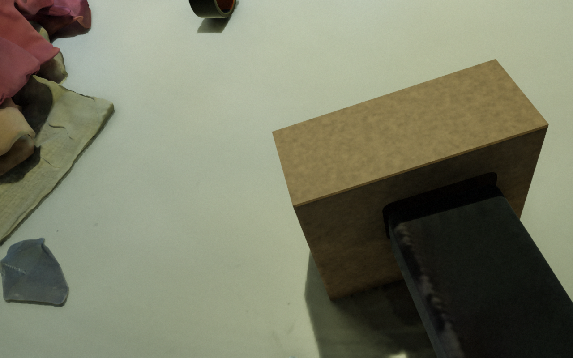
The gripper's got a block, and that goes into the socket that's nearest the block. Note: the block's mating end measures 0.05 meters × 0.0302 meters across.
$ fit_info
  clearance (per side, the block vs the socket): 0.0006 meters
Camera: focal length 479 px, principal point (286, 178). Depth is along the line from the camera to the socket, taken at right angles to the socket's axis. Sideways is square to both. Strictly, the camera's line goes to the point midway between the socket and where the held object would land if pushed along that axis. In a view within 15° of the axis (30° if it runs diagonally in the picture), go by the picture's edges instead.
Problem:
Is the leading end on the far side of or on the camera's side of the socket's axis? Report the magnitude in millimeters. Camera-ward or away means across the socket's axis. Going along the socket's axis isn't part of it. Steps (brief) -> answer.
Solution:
Leading end at (438, 212), socket at (439, 207)
Gap along the axis ≈ 0.1 mm
Pushed straight in, it lands at (438, 211)
Its miss has a component of 3.7 px away from the camera
Scale that way ≈ 1.11 px/mm
Offset = 3.7 / 1.11 = 3.3 mm
Answer: 3.3 mm to the far side

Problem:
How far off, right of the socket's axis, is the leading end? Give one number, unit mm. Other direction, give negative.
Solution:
-1.4

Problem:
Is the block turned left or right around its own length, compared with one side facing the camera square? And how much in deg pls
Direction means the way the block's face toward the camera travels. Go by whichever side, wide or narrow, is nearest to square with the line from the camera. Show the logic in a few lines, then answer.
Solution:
Across its leading end, its midline runs from (388, 227) to (488, 196)
Square to the camera, that would run from (391, 234) to (488, 188)
So it's rolled about 16° right
Answer: 16° right

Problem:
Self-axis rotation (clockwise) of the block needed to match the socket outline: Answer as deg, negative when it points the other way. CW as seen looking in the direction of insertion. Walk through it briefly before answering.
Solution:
Across its leading end, its midline runs from (388, 227) to (488, 196)
Matched to the socket, that would run from (388, 228) to (488, 195)
So it's rolled about 1° clockwise
Answer: -1

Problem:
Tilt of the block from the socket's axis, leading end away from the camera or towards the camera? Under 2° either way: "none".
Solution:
none
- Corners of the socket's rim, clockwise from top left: (381, 205), (500, 168), (491, 208), (386, 241)
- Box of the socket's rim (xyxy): [381, 168, 500, 241]
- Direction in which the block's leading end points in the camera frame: [-0.22, -0.76, 0.62]
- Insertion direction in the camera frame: [-0.21, -0.75, 0.62]
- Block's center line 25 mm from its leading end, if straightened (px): (463, 260)
